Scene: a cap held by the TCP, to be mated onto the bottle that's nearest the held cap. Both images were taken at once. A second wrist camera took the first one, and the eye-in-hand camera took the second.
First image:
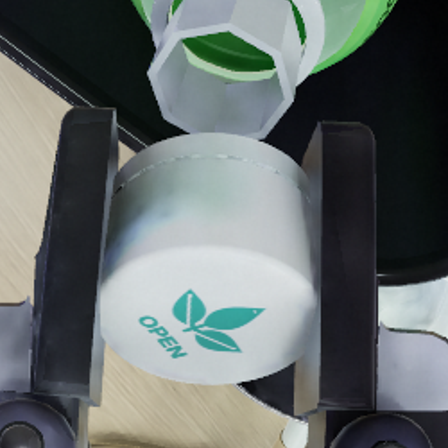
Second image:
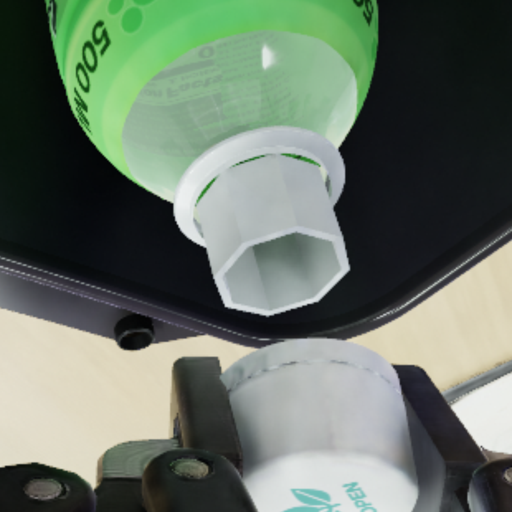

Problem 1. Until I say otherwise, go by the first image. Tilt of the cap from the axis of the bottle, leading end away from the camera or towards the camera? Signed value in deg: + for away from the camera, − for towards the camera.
-4

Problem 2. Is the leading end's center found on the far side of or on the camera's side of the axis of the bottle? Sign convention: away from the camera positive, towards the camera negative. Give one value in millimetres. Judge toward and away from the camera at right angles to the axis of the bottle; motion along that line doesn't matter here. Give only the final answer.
2

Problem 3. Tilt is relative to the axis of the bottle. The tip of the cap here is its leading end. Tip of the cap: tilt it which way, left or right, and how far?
9° to the right

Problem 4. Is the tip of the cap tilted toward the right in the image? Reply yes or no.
no
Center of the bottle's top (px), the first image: (220, 86)
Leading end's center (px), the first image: (211, 208)
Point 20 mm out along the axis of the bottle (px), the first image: (198, 160)
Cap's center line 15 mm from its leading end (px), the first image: (209, 290)
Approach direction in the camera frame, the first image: [0.16, -0.45, 0.88]
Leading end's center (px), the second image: (302, 397)
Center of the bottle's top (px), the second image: (282, 273)
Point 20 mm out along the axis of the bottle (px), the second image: (309, 367)
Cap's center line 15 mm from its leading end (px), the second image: (312, 477)
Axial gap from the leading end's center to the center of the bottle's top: 27 mm
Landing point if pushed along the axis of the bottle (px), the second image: (266, 265)
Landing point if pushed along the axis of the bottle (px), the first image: (238, 102)

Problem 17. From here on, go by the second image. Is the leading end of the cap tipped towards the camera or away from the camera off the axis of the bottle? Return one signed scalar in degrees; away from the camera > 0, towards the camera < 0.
7

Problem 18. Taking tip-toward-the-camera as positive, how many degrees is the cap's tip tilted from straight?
-7 degrees
